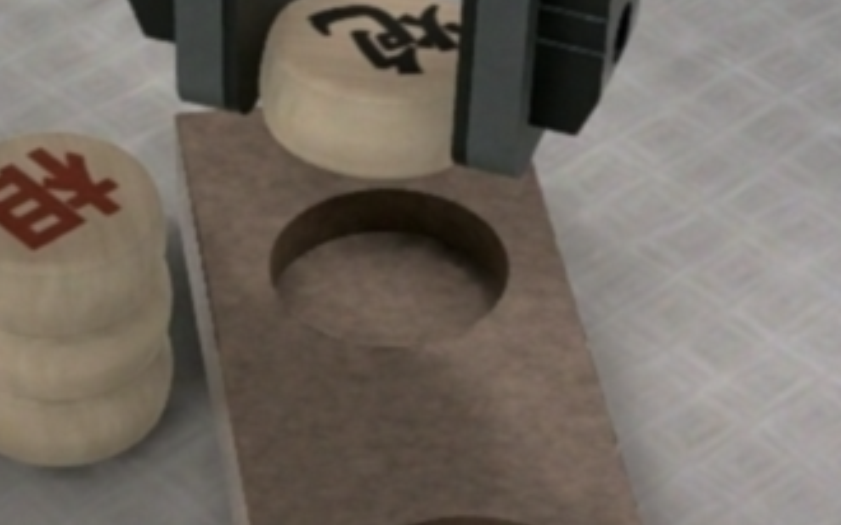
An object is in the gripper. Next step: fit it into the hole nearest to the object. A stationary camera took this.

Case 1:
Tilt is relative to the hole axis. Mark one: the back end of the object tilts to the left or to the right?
right
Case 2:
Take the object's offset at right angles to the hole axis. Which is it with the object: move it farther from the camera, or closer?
Move it farther from the camera, 10.1 mm.
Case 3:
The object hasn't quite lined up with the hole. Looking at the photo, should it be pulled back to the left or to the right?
It should be pulled back to the right.
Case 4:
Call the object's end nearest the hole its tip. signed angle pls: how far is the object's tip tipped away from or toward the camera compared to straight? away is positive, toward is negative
-7.4°
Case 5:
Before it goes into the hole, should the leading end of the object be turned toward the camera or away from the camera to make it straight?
away
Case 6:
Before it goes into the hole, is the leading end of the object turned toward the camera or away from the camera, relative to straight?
toward
